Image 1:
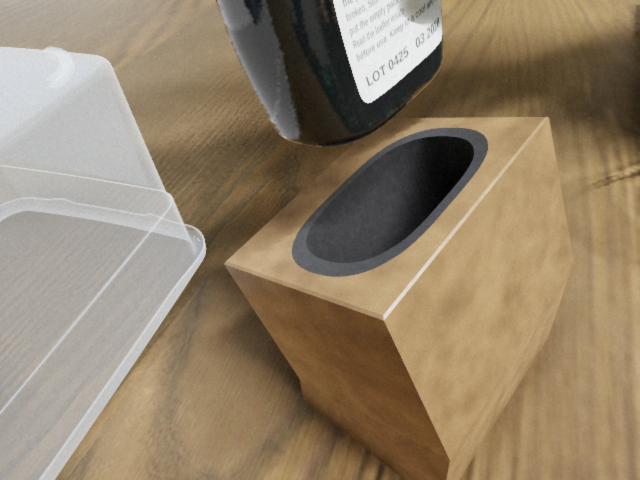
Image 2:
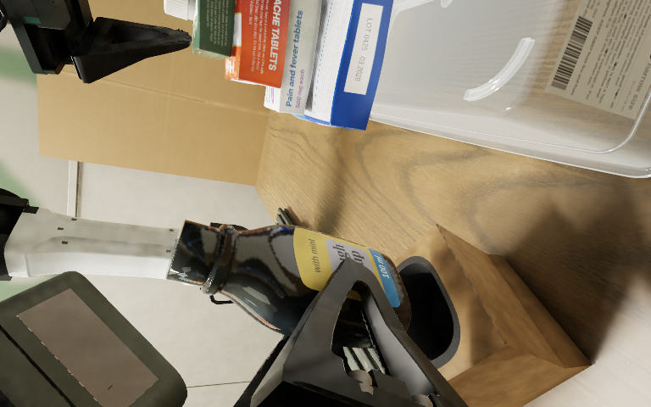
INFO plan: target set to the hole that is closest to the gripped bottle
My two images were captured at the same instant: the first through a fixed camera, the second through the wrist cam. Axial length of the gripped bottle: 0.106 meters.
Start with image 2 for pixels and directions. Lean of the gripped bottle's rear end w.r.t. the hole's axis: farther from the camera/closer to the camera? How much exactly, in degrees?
farther, 5°
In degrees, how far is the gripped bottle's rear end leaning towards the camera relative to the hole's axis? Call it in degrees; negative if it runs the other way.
-5
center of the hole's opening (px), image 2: (418, 308)
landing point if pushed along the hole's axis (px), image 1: (395, 186)
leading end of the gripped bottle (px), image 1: (362, 99)
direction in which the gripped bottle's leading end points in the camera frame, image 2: [0.86, 0.30, 0.42]
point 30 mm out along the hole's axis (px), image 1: (352, 94)
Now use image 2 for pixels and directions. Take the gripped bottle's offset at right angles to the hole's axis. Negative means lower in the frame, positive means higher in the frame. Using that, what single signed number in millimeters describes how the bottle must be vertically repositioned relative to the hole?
+1.7 mm
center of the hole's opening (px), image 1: (390, 192)
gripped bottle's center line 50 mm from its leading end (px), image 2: (301, 278)
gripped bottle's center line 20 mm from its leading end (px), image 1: (343, 20)
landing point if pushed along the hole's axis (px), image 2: (420, 312)
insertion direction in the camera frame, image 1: [0.38, 0.76, 0.53]
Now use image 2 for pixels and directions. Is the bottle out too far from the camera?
No
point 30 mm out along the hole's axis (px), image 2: (380, 292)
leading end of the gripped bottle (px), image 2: (387, 298)
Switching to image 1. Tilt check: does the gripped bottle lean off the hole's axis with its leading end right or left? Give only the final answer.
left
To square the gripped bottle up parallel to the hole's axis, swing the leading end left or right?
right
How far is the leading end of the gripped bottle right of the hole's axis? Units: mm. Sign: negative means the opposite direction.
1.9
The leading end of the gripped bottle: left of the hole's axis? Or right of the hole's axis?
right
